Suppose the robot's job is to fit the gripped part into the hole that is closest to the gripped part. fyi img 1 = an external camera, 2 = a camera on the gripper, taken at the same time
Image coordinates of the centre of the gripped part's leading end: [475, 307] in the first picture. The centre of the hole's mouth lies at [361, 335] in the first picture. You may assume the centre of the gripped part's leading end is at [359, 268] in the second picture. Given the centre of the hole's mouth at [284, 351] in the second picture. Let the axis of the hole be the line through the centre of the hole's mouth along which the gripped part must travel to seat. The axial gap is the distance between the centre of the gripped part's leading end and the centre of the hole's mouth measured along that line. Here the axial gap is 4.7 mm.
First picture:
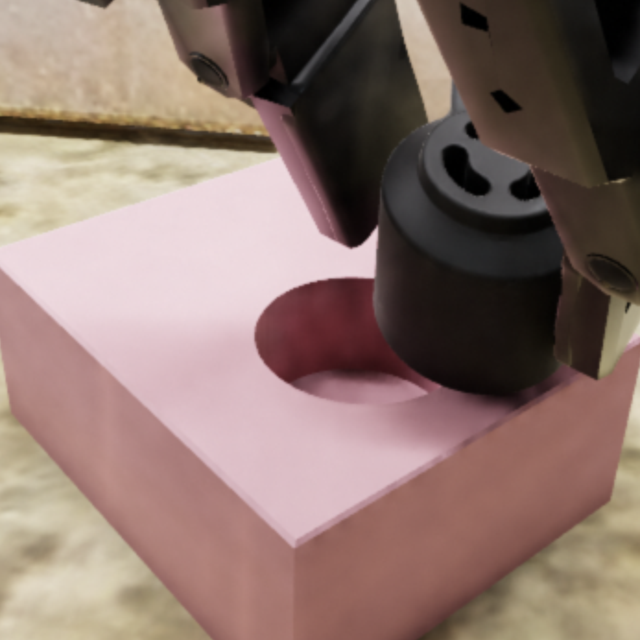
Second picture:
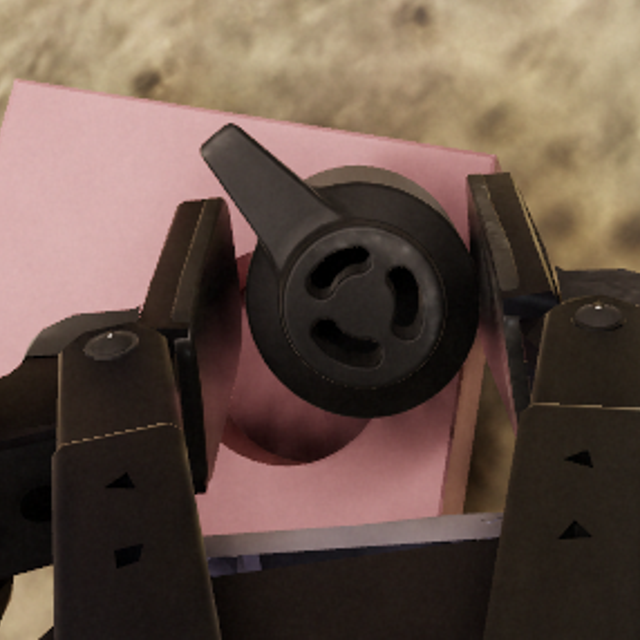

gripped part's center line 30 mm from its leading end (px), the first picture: [503, 165]
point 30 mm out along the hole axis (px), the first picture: [370, 155]
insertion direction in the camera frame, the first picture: [-0.06, 0.85, 0.52]
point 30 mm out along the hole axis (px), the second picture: [232, 339]
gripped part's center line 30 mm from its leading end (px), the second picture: [366, 302]
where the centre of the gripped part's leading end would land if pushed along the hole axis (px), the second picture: [364, 271]
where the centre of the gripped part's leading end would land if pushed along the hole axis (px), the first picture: [472, 333]

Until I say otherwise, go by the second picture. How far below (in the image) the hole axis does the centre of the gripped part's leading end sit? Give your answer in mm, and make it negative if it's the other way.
-11

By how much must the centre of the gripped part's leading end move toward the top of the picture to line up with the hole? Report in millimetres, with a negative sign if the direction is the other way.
-11

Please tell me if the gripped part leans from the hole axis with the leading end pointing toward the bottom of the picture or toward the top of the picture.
up

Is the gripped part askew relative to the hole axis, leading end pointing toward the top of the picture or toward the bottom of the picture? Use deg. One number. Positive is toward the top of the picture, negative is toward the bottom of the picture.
14

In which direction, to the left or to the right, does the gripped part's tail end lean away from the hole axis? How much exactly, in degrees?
right, 11 degrees

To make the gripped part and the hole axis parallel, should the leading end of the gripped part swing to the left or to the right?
right
